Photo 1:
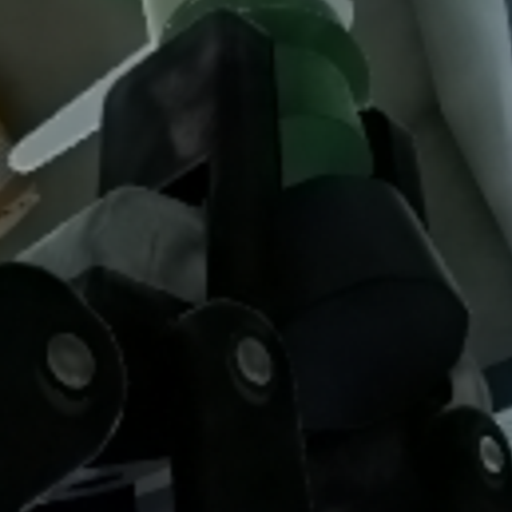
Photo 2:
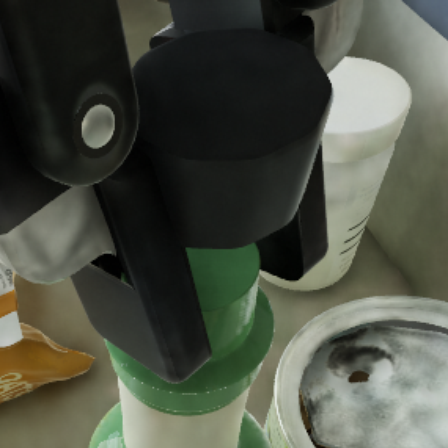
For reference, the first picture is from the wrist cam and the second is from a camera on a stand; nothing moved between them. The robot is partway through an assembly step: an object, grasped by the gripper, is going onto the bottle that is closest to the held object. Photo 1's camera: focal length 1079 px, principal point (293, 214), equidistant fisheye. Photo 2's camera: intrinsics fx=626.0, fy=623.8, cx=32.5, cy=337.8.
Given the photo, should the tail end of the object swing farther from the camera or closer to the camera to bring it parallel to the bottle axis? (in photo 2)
farther
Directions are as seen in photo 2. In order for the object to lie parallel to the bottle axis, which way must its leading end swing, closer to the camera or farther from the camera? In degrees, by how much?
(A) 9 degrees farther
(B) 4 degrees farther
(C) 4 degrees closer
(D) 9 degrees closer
C
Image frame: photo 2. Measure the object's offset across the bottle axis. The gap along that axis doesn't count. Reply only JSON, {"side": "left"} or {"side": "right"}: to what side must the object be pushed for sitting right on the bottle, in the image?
{"side": "left"}
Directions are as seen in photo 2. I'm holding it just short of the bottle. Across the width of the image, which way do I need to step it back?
To the left.
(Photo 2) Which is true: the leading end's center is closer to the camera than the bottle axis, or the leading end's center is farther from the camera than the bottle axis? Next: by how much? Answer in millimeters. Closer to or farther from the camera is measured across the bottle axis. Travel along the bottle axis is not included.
0.6 mm farther
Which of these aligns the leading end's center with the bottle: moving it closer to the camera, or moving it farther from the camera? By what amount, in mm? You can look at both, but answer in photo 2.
0.6 mm closer
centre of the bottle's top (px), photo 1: (290, 183)
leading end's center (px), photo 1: (316, 256)
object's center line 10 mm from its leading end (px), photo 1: (346, 324)
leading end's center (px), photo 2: (210, 183)
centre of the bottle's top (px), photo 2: (188, 258)
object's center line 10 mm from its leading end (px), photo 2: (217, 121)
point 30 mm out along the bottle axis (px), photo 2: (198, 75)
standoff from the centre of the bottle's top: 14.1 mm
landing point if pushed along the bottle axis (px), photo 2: (204, 256)
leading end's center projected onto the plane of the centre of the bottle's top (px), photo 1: (287, 169)
